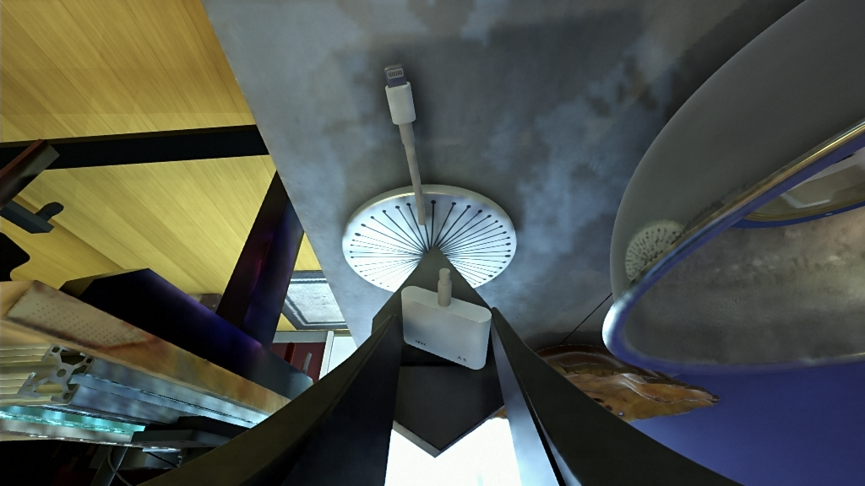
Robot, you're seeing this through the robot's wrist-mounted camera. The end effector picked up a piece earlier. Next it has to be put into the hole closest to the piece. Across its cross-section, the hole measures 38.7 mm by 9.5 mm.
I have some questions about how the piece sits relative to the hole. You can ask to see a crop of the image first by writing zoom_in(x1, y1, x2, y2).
zoom_in(380, 230, 550, 400)
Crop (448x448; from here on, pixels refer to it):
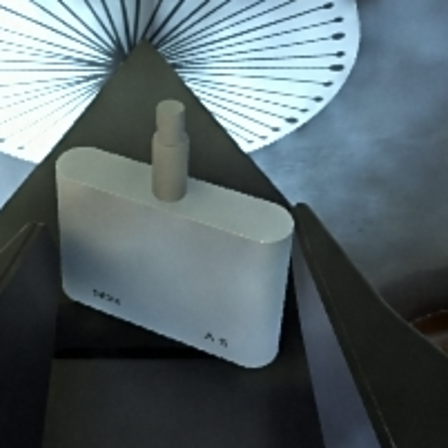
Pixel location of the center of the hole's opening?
(152, 330)
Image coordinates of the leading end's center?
(165, 313)
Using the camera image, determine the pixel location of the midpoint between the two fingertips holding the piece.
(161, 228)
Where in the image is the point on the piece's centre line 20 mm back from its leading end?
(168, 221)
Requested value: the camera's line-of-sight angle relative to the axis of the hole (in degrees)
18
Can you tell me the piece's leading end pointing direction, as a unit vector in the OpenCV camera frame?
[-0.01, 0.87, 0.49]
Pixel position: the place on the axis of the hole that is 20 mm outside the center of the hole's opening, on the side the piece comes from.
(158, 287)
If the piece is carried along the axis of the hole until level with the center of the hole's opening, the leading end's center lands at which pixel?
(163, 326)
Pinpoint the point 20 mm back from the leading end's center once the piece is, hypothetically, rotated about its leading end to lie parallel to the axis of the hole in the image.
(174, 266)
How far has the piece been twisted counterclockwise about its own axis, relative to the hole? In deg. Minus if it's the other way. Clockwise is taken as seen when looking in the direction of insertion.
-27
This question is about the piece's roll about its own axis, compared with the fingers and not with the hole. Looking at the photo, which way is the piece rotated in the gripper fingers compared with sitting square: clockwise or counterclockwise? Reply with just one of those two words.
clockwise
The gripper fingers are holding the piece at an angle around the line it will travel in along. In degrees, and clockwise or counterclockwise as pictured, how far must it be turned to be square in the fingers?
23 degrees, counterclockwise
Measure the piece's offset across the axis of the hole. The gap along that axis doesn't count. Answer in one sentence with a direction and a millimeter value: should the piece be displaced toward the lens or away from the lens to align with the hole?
It should be displaced 1.0 mm toward the lens.
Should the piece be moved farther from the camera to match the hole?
No
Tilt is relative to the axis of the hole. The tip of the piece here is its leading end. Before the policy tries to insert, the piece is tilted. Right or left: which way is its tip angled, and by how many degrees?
Right, 6 degrees
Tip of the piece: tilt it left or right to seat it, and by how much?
Left by 6°
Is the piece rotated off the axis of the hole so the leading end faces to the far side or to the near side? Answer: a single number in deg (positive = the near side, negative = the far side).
22
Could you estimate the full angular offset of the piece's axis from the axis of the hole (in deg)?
23
